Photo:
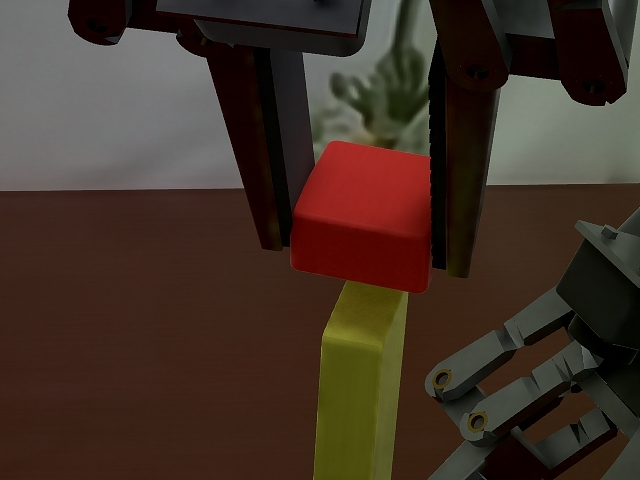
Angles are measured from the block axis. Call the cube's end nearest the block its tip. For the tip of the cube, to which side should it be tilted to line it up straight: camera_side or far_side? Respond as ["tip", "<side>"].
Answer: ["tip", "camera_side"]

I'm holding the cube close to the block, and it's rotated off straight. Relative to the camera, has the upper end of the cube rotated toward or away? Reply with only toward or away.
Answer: toward

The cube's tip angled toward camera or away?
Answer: away

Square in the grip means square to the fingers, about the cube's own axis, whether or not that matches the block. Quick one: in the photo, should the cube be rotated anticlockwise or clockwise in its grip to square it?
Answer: It should be rotated anticlockwise in its grip.

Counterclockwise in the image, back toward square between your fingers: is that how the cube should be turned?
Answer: Yes

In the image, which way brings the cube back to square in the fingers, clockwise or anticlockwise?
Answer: anticlockwise

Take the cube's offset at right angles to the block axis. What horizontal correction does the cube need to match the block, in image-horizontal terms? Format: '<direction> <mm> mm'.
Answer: left 0.8 mm

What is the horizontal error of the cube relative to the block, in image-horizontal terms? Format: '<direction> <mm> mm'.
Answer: right 0.8 mm

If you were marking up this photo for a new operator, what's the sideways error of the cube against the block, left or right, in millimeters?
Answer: Right, 0.8 mm

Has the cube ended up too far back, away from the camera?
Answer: Yes

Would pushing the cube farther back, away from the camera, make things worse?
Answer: Yes

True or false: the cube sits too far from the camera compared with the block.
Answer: True

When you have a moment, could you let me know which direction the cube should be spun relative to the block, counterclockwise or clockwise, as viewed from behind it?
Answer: Counterclockwise

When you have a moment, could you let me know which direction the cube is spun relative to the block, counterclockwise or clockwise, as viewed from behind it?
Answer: Clockwise

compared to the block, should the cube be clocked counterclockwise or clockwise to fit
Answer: counterclockwise
